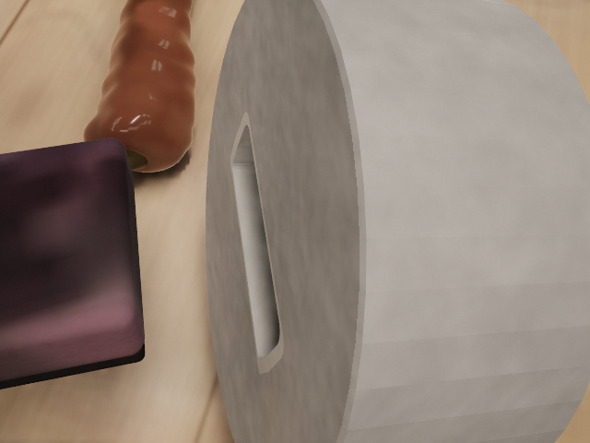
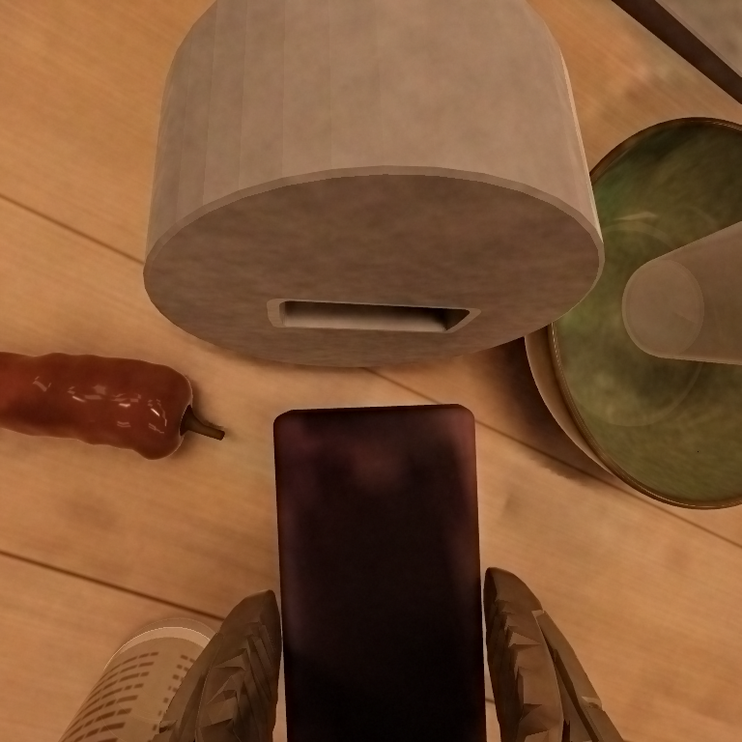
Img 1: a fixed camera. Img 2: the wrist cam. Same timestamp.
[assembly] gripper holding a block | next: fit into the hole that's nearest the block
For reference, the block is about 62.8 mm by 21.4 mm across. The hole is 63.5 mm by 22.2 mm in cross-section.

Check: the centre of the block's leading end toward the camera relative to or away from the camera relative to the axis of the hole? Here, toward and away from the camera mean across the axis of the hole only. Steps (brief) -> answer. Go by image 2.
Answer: Image 2: leading end at (373, 407), hole at (374, 318)
Image 1: leading end at (136, 239), hole at (253, 238)
Let g be the gap along the axis, d the offset away from image 2's camera, and s the offset to the right in image 2
s ≈ -1.7 mm
In image 2 it looks 29.1 mm out along the axis: 0.93 g + 0.37 d = 29.1
In image 1 it looks -0.3 mm across the axis (down is positive): 0.63 d + 0.77 s = -0.3
Solving: g = 30.7 mm, d = 1.6 mm
So: away
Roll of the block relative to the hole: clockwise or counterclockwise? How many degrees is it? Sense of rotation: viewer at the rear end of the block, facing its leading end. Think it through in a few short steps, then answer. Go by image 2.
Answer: Across its leading end, its midline runs from (281, 410) to (466, 404)
Matched to the hole, that would run from (278, 413) to (458, 402)
So it's rolled about 15° counterclockwise
So: counterclockwise, 15°
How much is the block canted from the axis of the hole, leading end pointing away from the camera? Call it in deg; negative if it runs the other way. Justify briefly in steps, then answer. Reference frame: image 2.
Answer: If it were straight, the block would be seen about 82° from end-on
It's seen about 96° from end-on
Its rear end leans 96 - 82 = 14° away from the camera, so its leading end points toward the camera
So: -14
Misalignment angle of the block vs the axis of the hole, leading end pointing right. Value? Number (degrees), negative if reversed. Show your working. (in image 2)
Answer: Leading end at (373, 407)
50 mm back along its center line: (379, 558)
If it were straight, that would be at (380, 574)
The difference has a component of 0.6 px left
At about 3.17 px/mm, that's 0.6 / 3.17 = 0.2 mm
Its rear end leans asin(0.2 / 50) = 0° that way
So: 0
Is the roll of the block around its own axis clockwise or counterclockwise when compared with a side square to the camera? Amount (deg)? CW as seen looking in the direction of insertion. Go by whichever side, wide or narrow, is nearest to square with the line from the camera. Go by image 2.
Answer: counterclockwise, 2°
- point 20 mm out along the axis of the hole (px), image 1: (179, 239)
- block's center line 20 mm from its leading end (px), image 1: (56, 252)
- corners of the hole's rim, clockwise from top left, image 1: (247, 119), (281, 339), (259, 365), (231, 162)
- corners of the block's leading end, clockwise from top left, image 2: (273, 414), (289, 407), (460, 401), (473, 407)
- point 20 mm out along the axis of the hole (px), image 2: (376, 374)
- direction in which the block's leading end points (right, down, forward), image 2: [-0.04, -1.00, -0.01]
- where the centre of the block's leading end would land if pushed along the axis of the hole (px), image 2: (369, 320)
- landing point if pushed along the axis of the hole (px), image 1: (250, 237)
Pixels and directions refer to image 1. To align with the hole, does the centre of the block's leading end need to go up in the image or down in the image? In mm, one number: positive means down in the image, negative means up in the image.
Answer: 0.3
